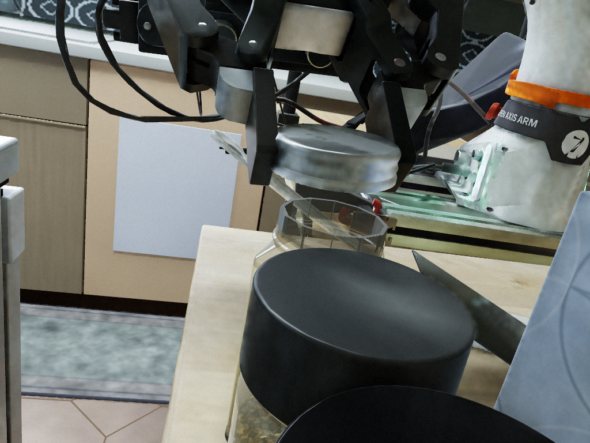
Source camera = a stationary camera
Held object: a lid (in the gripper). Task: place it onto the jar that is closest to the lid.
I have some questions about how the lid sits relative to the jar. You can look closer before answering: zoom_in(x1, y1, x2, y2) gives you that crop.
zoom_in(220, 0, 480, 260)
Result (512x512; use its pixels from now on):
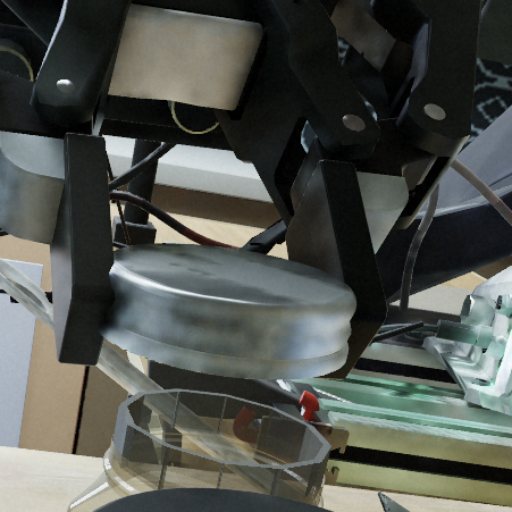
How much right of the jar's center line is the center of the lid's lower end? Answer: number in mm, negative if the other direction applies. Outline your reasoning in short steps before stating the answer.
Lower end at [219, 336], jar at [224, 424]
Gap along the axis ≈ 15.4 mm
Pushed straight on, it lands at [202, 418]
Its miss has a component of 22.5 px left
Scale that way ≈ 5.6 px/mm
Offset = 22.5 / 5.6 = 4.0 mm
=> -4.0
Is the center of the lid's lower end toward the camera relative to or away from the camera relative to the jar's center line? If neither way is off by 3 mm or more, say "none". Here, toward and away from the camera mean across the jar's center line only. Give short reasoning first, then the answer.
Lower end at [219, 336], jar at [224, 424]
Gap along the axis ≈ 15.4 mm
Pushed straight on, it lands at [202, 418]
Its miss has a component of 1.7 px away from the camera
Scale that way ≈ 1.75 px/mm
Offset = 1.7 / 1.75 = 1.0 mm
=> none
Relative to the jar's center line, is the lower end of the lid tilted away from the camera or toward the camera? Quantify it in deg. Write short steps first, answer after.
Lower end at [219, 336]
10 mm back along its center line: [228, 280]
If it were straight, that would be at [231, 280]
The difference has a component of 0.5 px toward the camera
At about 1.03 px/mm, that's 0.5 / 1.03 = 0.5 mm
Its tail end leans asin(0.5 / 10) = 3° that way, so its lower end points away from the camera
=> Away, 3°
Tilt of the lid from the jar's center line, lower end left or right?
Right
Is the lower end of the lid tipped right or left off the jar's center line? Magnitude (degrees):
Right, 2°
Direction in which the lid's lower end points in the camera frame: [-0.12, 0.92, 0.38]
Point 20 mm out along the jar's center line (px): [247, 316]
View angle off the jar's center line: 72°
